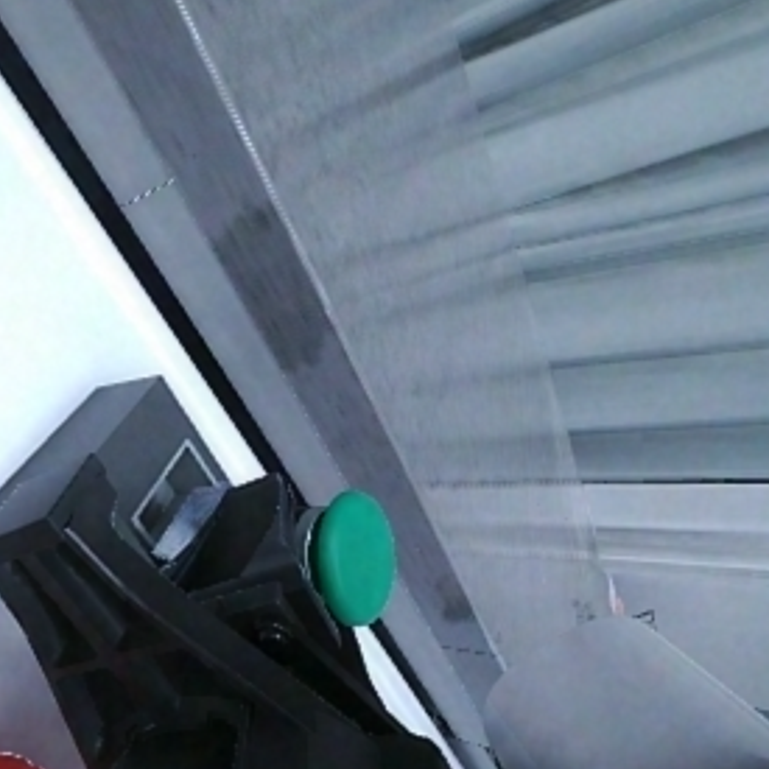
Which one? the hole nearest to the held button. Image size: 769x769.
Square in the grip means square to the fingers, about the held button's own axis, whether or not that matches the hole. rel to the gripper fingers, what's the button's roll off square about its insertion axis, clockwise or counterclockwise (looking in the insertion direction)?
counterclockwise
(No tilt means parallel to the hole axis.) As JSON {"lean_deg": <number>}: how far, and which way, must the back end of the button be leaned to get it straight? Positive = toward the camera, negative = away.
{"lean_deg": -6}
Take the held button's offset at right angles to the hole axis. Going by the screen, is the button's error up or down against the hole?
The error is down on the screen.
